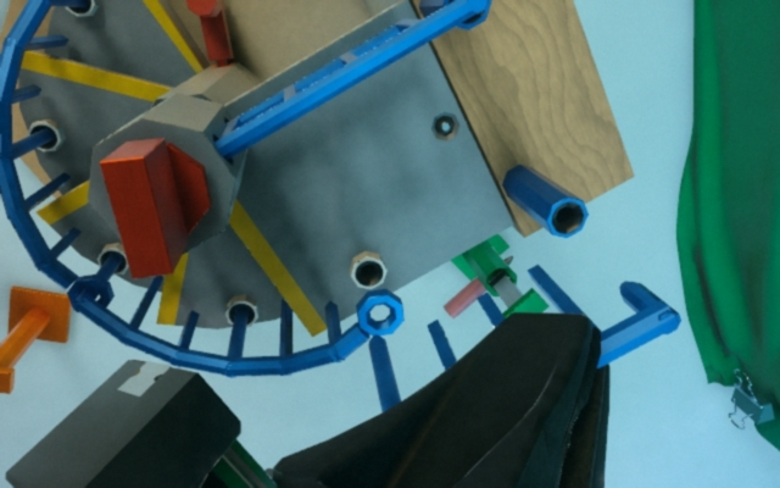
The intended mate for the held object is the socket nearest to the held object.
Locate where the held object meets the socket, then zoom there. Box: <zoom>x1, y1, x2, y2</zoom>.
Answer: <zoom>320, 280, 450, 410</zoom>
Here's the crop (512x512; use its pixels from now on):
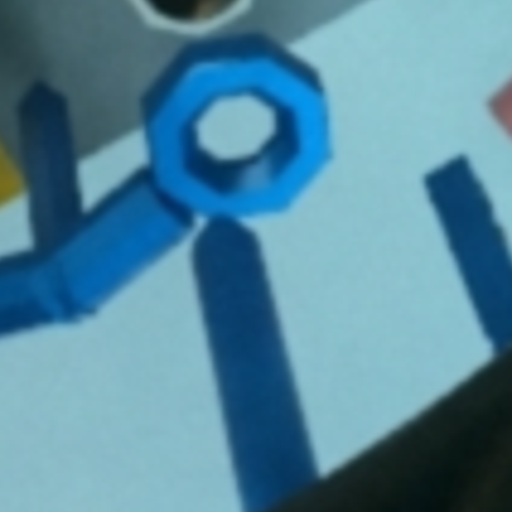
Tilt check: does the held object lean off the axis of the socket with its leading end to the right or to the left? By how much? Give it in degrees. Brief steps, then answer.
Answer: Leading end at (219, 227)
30 mm back along its center line: (269, 444)
If it were straight, that would be at (275, 444)
The difference has a component of 5.1 px to the left
At about 13.68 px/mm, that's 5.1 / 13.68 = 0.4 mm
Its rear end leans asin(0.4 / 30) = 1° that way, so its leading end points to the right
So: right, 1°
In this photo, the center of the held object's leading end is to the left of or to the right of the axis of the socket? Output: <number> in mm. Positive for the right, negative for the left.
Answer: -3.7
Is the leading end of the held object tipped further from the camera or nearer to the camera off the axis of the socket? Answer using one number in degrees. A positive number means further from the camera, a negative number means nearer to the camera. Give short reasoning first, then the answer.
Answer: If it were straight, the held object would be seen about 33° from end-on
It's seen about 33° from end-on
Its rear end leans 33 - 33 = 0°
So: 0
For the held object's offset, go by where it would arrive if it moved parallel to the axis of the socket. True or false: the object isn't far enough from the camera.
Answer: False
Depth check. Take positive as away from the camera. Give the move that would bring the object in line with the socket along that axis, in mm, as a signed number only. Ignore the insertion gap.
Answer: -3.5
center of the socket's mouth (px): (240, 140)
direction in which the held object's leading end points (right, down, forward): [-0.15, -0.38, 0.91]
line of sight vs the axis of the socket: 31°
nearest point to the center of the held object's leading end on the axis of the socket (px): (252, 181)
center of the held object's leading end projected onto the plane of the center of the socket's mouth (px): (209, 184)
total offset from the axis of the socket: 5.1 mm
